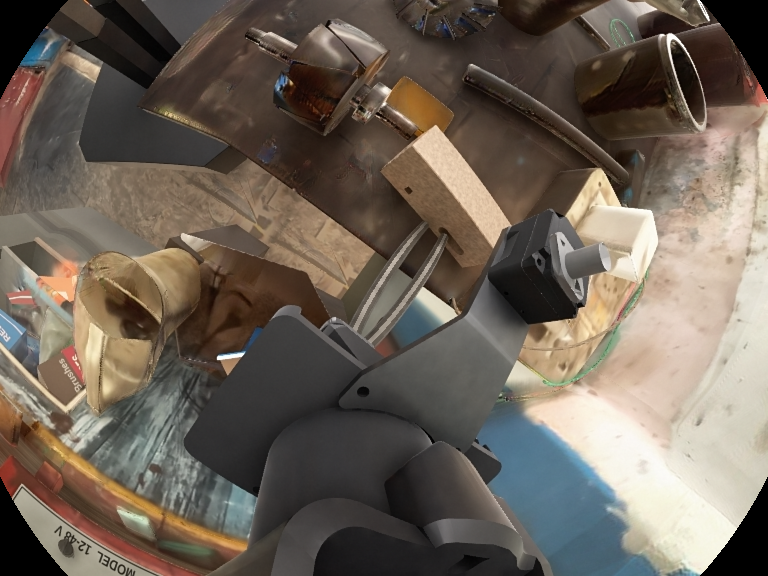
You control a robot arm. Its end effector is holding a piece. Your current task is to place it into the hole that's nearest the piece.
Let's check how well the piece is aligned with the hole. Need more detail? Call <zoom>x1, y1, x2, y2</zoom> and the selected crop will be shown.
<zoom>320, 150, 500, 330</zoom>
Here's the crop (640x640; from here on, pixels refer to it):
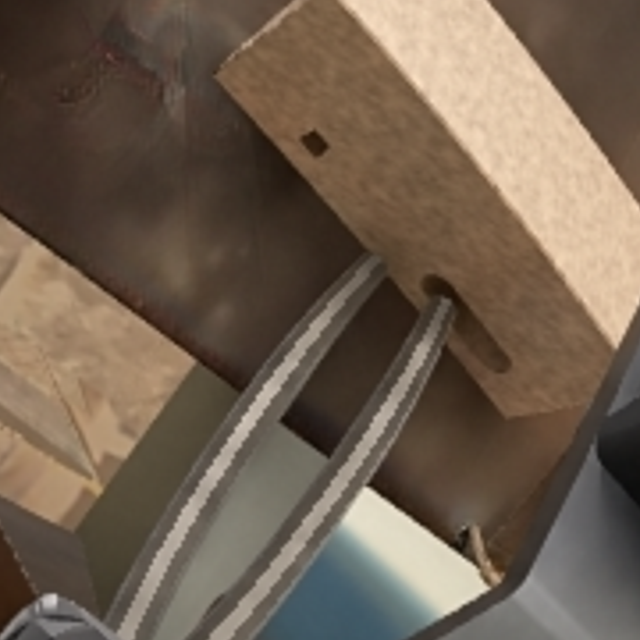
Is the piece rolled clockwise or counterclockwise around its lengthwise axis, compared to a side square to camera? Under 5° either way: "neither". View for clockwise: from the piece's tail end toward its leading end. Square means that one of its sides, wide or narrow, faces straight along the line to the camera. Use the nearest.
neither
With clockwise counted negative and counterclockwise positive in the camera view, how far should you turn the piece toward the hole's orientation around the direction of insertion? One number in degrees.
-27°
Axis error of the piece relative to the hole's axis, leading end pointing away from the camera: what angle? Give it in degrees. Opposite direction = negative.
2
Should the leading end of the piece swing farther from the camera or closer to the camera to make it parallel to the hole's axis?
Closer
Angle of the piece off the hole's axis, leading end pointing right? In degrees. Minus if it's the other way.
-1
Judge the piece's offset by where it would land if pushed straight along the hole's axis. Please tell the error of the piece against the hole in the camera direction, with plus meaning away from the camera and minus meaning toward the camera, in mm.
-3.2 mm
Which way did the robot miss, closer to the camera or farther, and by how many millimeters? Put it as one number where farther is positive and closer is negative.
-3.2 mm
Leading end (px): (409, 284)
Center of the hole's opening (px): (467, 325)
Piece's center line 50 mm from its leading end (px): (302, 440)
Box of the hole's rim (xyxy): [420, 274, 511, 373]
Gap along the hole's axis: 2.5 mm
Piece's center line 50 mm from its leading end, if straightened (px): (295, 440)
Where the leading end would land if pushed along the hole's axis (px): (414, 277)
